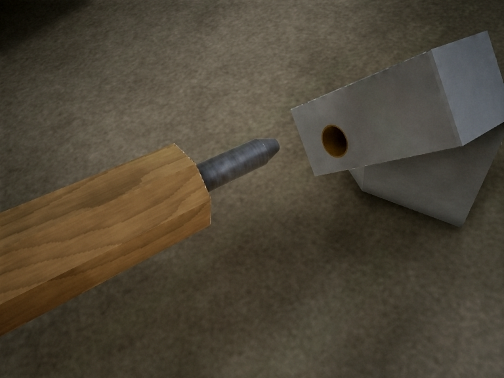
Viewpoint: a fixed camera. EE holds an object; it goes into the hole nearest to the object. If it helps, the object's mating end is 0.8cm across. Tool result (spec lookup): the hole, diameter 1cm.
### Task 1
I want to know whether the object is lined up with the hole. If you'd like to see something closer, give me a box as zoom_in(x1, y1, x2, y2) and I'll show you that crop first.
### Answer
zoom_in(210, 30, 390, 210)
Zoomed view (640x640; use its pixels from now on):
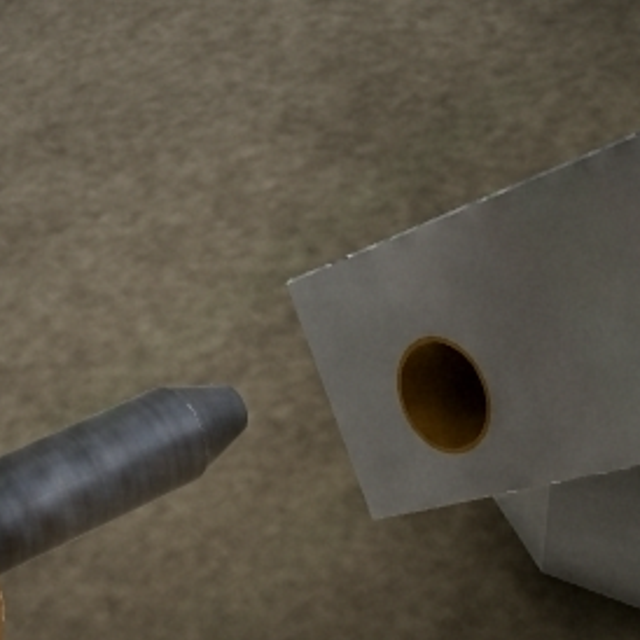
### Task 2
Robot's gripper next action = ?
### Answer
Swing the object's tail end 2.2 degrees up in the image and 2.6 degrees toward the camera, pivoting on its leading end. Shift the object 0.006 m down in the image and 0.002 m away from the camera. Then guide it straight in.
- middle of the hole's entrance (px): [442, 395]
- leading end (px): [233, 407]
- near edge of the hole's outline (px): [480, 380]
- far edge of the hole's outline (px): [406, 410]
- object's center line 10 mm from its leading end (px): [137, 452]
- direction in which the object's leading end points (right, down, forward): [0.77, -0.40, 0.50]
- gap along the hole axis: 0.024 m
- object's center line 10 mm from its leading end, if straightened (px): [138, 446]
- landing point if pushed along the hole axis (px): [431, 326]
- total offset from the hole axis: 0.006 m
